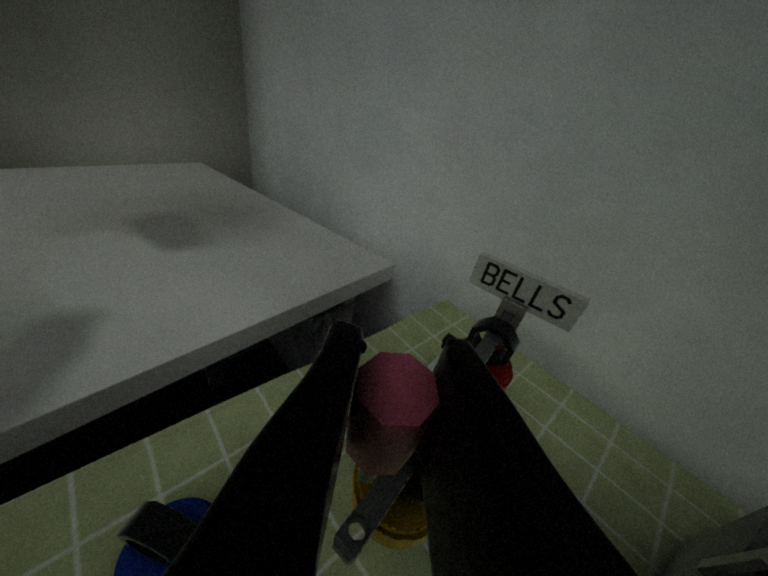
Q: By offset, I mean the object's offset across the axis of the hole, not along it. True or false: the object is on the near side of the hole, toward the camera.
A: False
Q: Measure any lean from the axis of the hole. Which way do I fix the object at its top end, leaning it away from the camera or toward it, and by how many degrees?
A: Away from the camera, 4.4°
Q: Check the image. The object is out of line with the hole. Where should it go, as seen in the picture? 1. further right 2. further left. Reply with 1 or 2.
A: 1
